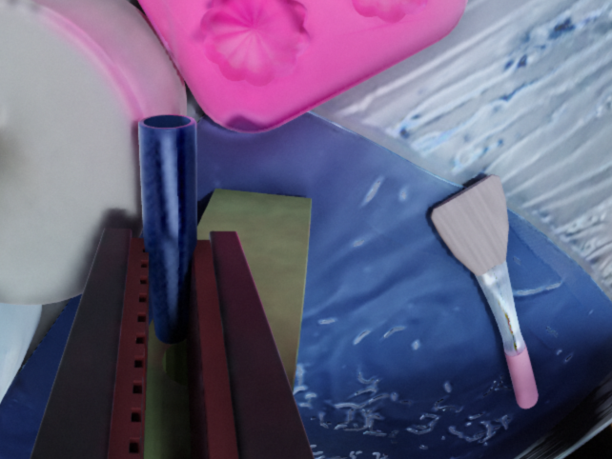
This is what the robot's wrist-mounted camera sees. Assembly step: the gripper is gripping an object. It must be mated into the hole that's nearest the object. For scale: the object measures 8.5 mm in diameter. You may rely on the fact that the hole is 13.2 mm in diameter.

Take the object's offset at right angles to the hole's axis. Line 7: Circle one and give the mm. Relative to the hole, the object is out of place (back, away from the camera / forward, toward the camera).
Back, away from the camera, 1.9 mm

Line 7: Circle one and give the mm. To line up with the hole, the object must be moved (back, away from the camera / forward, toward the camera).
Forward, toward the camera, 1.9 mm

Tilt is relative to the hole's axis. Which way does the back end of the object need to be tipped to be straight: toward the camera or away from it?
The back end needs to be tipped toward the camera.

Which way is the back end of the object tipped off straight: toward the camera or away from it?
The back end is tipped away from the camera.

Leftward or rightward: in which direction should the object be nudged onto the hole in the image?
Rightward

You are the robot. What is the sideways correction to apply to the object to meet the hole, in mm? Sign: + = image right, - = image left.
+4.7 mm

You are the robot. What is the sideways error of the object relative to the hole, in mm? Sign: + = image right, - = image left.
-4.7 mm
